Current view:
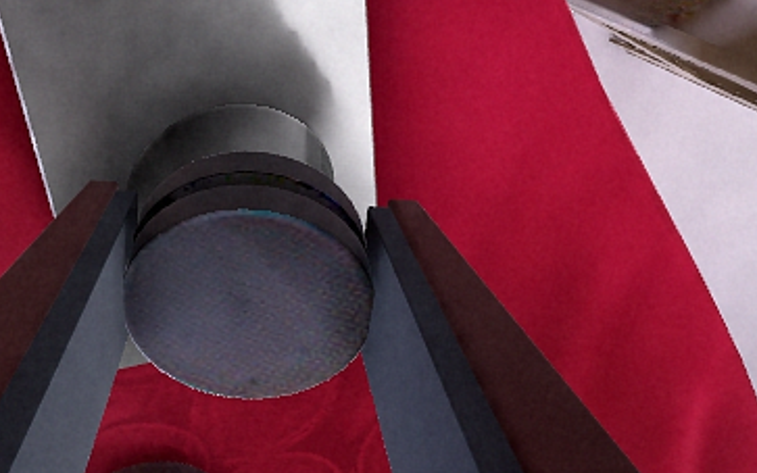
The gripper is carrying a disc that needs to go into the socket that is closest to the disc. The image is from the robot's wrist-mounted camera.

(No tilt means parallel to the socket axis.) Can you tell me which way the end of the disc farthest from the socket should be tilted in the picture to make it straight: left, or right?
Right
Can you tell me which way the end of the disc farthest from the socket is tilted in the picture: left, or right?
Left
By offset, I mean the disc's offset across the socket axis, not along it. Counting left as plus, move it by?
0.6 mm
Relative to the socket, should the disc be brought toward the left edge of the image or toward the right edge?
It should be brought toward the left edge.
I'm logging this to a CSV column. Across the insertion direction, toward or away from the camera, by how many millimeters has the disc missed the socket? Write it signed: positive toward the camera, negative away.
0.7
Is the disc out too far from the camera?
No
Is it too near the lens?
Yes
